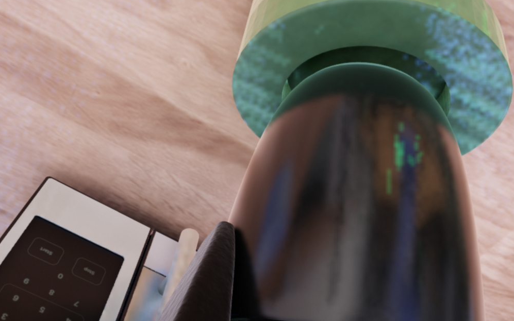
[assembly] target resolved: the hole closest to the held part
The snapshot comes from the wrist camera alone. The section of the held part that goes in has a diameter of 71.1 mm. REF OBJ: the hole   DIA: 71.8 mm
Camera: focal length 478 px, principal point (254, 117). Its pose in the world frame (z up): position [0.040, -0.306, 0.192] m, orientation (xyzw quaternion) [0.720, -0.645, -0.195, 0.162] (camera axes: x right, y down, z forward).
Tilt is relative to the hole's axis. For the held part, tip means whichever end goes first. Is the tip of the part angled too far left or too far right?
Too far right
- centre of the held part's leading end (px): (362, 109)
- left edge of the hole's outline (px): (282, 102)

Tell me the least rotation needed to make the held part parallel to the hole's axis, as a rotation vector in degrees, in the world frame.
[3, 0, 1]

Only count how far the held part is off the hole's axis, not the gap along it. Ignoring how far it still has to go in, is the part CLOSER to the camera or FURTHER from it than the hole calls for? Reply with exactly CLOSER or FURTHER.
CLOSER

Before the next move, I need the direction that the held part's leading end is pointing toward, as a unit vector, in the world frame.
[0.40, -0.12, -0.91]
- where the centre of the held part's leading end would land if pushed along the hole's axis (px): (362, 97)
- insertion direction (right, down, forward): [0.17, -0.78, 0.60]
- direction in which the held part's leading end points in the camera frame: [0.22, -0.78, 0.59]
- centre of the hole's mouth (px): (362, 106)
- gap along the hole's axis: 7 mm

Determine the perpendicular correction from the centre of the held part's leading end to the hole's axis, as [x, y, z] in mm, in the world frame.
[-5.2, -1.4, -2.2]
